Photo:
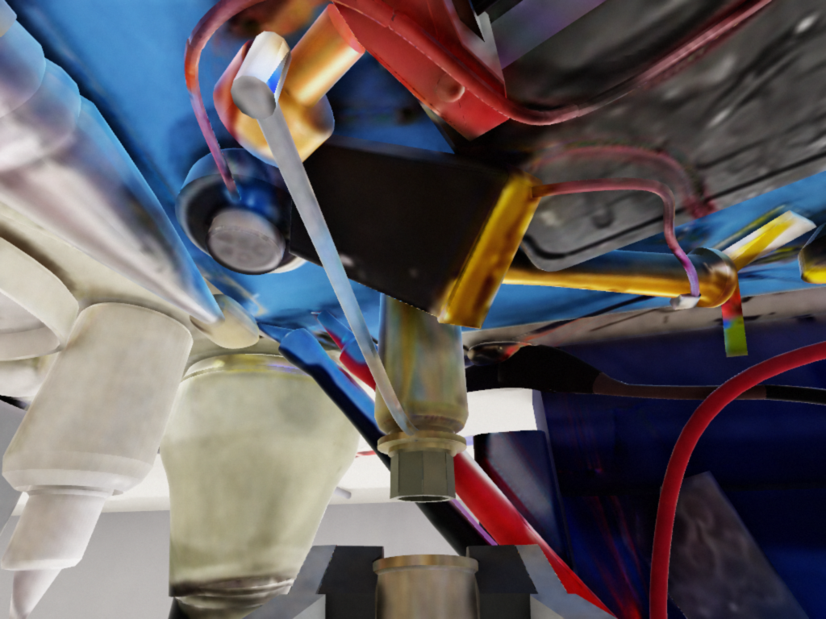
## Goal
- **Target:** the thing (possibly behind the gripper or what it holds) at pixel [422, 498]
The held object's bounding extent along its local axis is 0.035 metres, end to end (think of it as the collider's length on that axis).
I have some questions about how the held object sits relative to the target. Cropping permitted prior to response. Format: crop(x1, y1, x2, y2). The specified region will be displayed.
crop(330, 439, 510, 619)
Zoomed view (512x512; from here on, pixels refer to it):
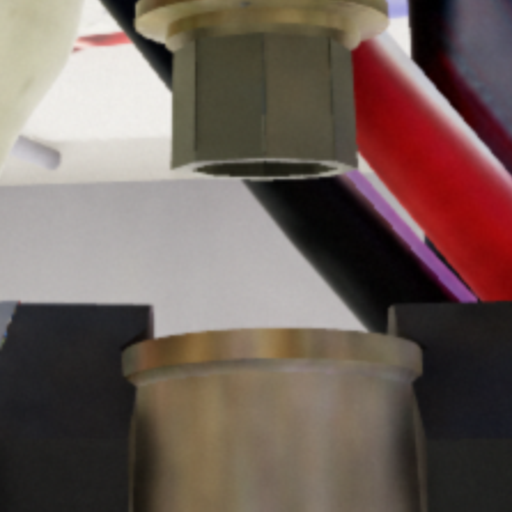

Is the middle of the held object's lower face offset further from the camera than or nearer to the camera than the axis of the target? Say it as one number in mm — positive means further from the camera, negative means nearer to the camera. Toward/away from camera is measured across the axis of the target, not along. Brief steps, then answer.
Leading end at (271,354), target at (264,169)
Gap along the axis ≈ 11.2 mm
Pushed straight on, it lands at (267,165)
Its miss has a component of 4.2 px nearer to the camera
Scale that way ≈ 1.58 px/mm
Offset = 4.2 / 1.58 = 2.7 mm
=> -2.7

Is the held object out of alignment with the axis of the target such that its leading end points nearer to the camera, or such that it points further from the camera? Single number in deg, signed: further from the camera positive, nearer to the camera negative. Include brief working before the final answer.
If it were straight, the held object would be seen about 92° from end-on
It's seen about 82° from end-on
Its back end leans 92 - 82 = 10° nearer to the camera, so its leading end points further from the camera
=> 10

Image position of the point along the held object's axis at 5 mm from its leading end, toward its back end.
(273,449)

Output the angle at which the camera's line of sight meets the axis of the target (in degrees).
84 degrees

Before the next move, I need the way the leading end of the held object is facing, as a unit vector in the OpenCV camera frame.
[-0.01, -0.74, 0.67]

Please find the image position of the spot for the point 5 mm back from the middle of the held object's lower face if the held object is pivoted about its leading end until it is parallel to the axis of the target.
(273,449)
